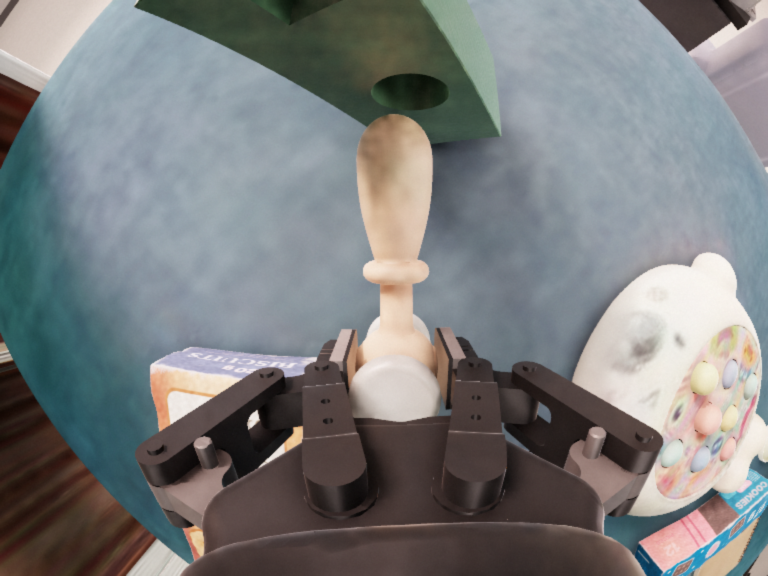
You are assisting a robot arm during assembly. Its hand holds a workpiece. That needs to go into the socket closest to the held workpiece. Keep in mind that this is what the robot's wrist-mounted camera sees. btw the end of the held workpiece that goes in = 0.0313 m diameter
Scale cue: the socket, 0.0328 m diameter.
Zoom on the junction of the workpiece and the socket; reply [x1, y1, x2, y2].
[180, 10, 610, 440]
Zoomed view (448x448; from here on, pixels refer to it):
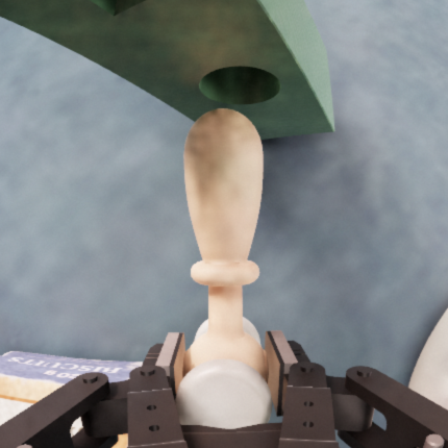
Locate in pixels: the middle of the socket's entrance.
(240, 87)
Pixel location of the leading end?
(222, 109)
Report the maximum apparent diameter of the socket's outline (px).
82
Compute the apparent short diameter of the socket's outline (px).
38
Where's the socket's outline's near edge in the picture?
(241, 66)
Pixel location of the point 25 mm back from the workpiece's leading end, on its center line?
(223, 169)
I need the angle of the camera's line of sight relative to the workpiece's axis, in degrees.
72
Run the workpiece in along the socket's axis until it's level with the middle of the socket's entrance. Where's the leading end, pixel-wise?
(222, 90)
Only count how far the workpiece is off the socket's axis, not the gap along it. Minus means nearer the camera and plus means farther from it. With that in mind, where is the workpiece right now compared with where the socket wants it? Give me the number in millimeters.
+2.9 mm
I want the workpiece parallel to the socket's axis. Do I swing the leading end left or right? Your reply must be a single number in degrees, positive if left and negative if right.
-1
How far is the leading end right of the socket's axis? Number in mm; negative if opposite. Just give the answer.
-7.1
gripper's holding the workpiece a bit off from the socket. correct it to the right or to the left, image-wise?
to the right
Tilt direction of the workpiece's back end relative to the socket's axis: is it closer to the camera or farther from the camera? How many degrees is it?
8° farther
